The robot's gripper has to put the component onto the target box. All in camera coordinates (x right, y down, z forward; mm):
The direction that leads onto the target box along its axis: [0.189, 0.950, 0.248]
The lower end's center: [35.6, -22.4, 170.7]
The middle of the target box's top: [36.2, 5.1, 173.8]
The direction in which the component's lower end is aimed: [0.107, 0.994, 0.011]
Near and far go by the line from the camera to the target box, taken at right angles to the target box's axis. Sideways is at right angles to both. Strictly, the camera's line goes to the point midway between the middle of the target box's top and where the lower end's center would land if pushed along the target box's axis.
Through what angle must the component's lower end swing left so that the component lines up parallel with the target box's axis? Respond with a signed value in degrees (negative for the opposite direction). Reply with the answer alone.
-2.1
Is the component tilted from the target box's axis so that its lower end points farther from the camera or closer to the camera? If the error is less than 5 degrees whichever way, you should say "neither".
Closer
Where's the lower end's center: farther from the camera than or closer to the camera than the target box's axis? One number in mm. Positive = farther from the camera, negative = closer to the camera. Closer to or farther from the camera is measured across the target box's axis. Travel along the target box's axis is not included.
4.6
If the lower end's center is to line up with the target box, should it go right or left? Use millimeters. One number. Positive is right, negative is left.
-3.9
